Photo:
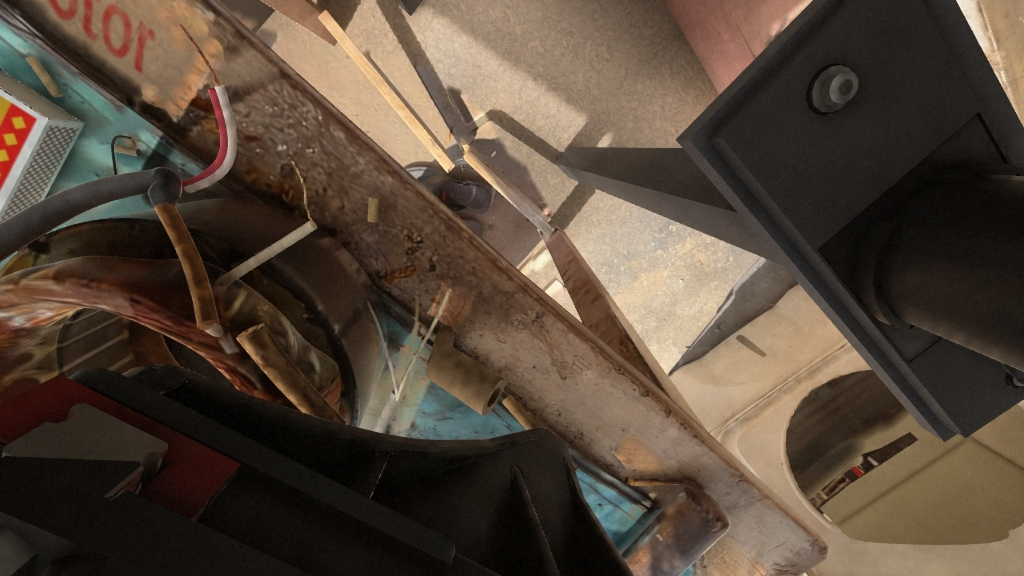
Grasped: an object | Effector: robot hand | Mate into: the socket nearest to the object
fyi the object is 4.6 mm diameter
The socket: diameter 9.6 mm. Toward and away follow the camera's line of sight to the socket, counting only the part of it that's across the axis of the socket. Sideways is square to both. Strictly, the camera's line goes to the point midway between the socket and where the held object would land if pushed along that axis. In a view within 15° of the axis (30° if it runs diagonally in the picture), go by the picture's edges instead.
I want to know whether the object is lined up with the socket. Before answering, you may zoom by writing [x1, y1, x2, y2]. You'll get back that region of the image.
[460, 350, 560, 450]
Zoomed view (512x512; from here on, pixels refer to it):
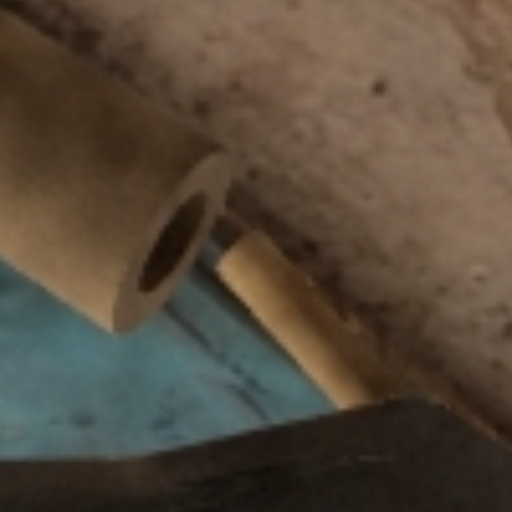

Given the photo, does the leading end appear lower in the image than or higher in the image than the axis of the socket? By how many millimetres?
2.1 mm higher

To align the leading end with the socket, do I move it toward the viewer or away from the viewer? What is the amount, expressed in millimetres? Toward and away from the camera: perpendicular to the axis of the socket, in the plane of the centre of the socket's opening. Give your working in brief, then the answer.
Leading end at (239, 251), socket at (174, 242)
Gap along the axis ≈ 7.1 mm
Pushed straight in, it lands at (164, 203)
Its miss has a component of 28.2 px toward the viewer
Scale that way ≈ 3.5 px/mm
Offset = 28.2 / 3.5 = 8.1 mm
Final answer: 8.1 mm away

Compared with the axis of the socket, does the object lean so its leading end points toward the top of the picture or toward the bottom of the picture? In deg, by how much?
15 degrees up
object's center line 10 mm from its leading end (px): (327, 349)
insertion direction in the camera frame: [-0.83, -0.43, 0.36]
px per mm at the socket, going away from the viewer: 3.4
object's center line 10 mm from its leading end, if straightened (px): (349, 322)
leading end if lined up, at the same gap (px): (245, 288)
